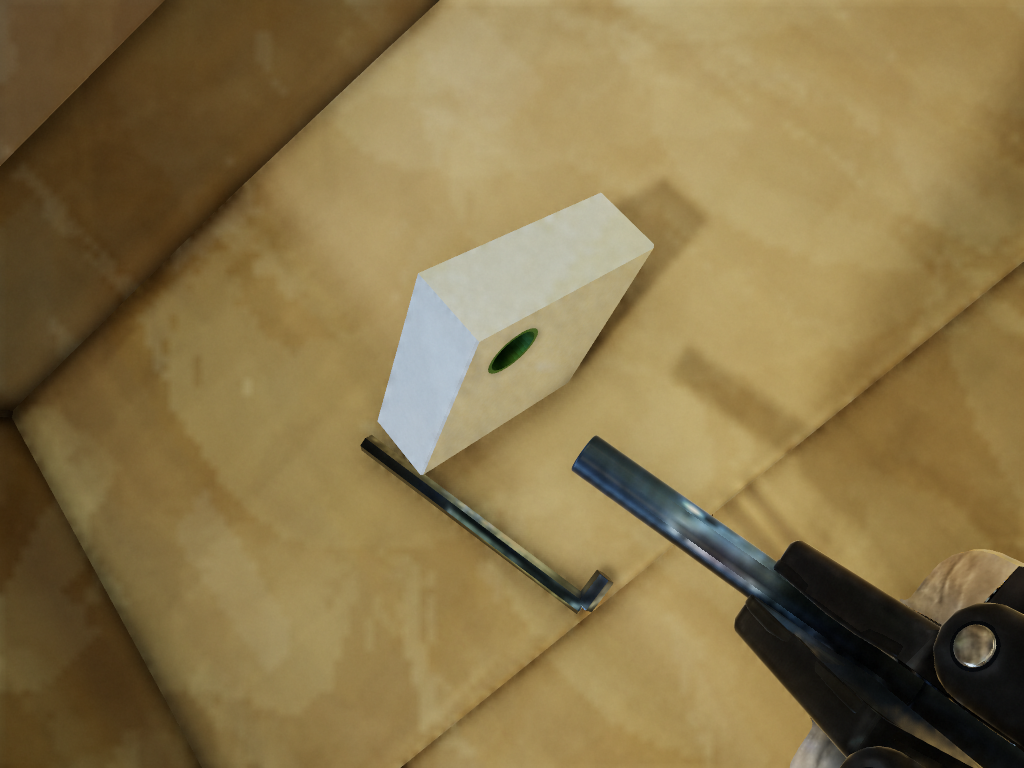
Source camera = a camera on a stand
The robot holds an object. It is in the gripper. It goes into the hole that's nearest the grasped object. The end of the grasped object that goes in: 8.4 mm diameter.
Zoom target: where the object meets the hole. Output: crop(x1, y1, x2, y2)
crop(380, 240, 790, 650)
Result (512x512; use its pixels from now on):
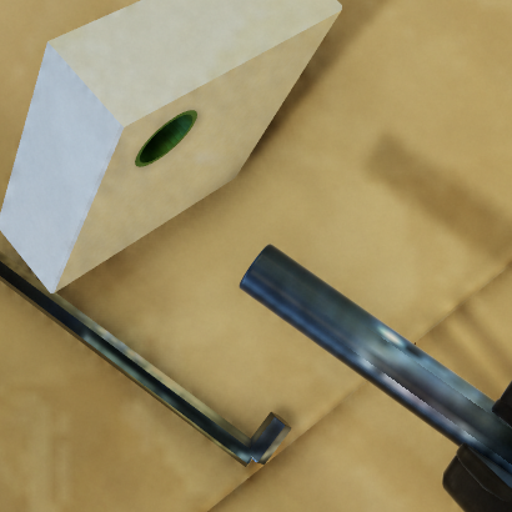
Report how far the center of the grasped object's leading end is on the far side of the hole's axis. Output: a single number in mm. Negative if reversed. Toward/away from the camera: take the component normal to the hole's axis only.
-0.8
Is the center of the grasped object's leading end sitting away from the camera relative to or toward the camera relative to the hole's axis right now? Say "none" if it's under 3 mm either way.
none
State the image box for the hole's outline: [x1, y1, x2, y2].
[139, 114, 192, 163]
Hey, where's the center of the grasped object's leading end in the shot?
(253, 264)
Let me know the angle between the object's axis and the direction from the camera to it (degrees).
84.8
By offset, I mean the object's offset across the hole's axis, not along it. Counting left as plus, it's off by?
2.9 mm
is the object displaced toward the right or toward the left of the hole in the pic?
toward the left
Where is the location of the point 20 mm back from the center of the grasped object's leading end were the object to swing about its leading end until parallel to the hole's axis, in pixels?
(344, 366)
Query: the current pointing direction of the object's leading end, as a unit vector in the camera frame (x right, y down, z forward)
[-0.80, -0.56, 0.22]
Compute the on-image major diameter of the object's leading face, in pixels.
55
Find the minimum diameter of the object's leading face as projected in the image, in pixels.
5
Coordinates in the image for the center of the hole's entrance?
(166, 138)
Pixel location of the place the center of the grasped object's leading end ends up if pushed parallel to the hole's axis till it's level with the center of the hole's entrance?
(151, 150)
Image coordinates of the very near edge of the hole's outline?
(159, 130)
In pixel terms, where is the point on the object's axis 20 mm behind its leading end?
(364, 343)
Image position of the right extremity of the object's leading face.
(269, 242)
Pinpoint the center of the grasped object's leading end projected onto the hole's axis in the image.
(268, 252)
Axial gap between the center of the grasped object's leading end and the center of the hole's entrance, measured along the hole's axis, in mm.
24.5 mm
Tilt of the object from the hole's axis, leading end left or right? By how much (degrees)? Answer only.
13.0 degrees left
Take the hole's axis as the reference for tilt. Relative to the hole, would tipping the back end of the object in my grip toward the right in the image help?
No
